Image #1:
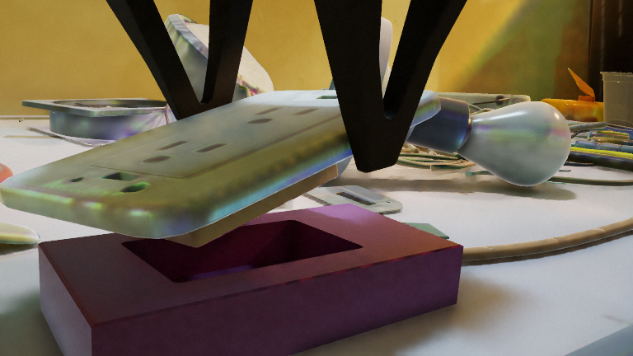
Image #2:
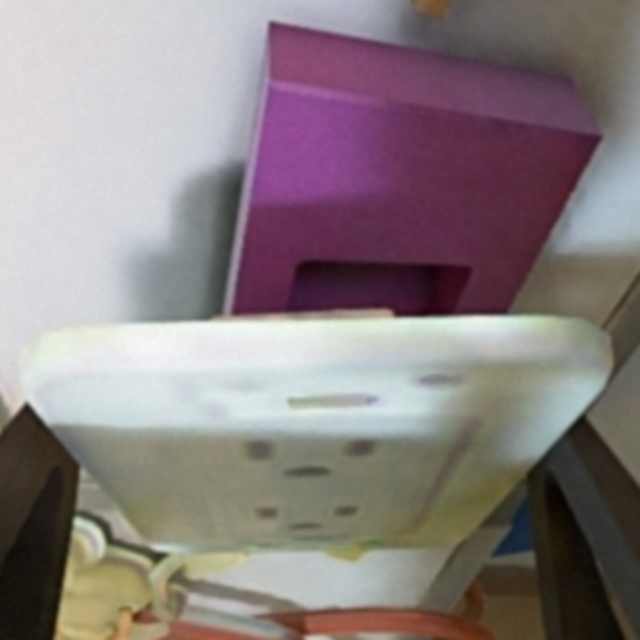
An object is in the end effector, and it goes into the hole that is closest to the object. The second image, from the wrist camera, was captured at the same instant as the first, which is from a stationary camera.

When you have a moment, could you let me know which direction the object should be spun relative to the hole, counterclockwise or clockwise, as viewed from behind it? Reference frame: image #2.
Clockwise

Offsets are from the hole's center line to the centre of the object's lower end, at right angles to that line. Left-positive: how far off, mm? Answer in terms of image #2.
10.9 mm

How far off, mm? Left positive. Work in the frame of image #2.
10.9 mm

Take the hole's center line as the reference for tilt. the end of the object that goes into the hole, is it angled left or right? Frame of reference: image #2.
right

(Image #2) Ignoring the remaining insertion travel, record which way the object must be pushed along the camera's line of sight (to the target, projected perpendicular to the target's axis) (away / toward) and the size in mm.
Away, 7.2 mm

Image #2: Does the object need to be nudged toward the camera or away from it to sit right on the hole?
Away from it

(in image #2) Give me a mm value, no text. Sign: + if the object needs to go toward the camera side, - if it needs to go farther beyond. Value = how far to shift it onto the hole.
-7.2

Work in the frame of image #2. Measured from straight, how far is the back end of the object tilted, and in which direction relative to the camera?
14°, away from the camera

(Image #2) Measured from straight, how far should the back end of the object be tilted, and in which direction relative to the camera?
14°, toward the camera

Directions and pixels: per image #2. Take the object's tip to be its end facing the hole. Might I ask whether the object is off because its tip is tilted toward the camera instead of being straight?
Yes
